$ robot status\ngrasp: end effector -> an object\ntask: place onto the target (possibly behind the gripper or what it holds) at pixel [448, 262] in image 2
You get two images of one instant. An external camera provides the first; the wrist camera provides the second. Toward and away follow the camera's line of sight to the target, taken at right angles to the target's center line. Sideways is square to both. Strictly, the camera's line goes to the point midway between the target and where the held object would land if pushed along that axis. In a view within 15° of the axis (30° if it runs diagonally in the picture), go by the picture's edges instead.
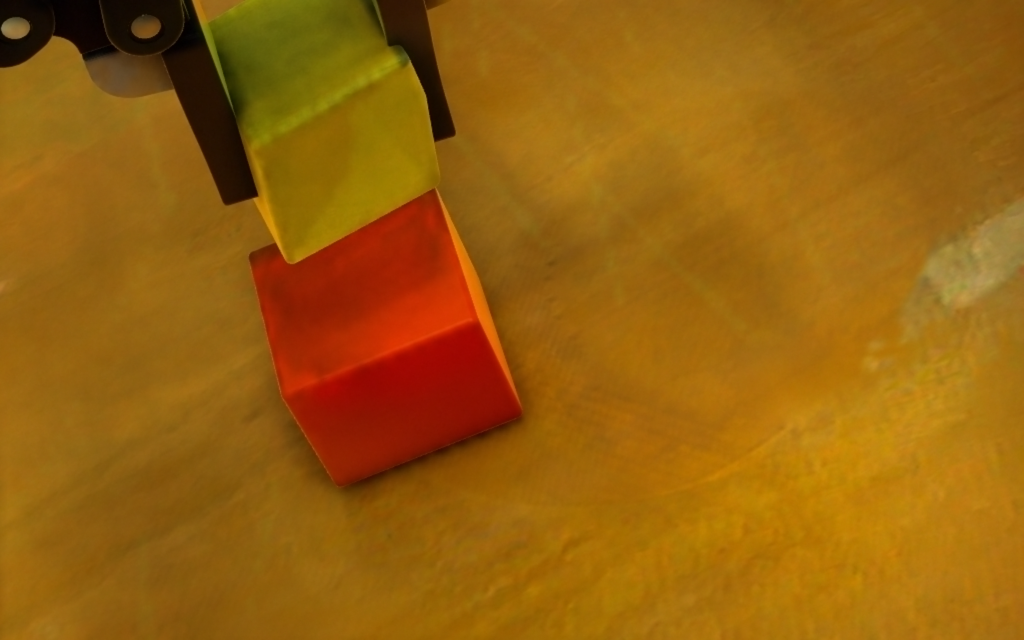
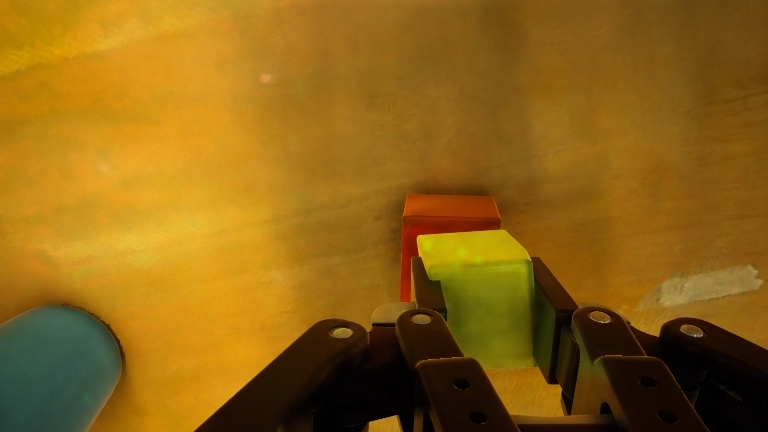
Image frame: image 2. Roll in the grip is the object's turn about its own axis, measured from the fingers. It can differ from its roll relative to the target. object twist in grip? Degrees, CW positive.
-9°
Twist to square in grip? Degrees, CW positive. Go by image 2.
+9°
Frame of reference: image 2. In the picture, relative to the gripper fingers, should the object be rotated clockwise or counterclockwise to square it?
It should be rotated clockwise.
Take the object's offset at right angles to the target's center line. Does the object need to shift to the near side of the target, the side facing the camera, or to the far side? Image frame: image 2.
far
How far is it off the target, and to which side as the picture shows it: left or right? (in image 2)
5.3 mm to the right
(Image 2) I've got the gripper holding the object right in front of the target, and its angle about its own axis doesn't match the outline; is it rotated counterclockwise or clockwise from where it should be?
It's rotated 9° counterclockwise from where it should be.
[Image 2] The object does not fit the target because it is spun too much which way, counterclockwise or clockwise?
counterclockwise
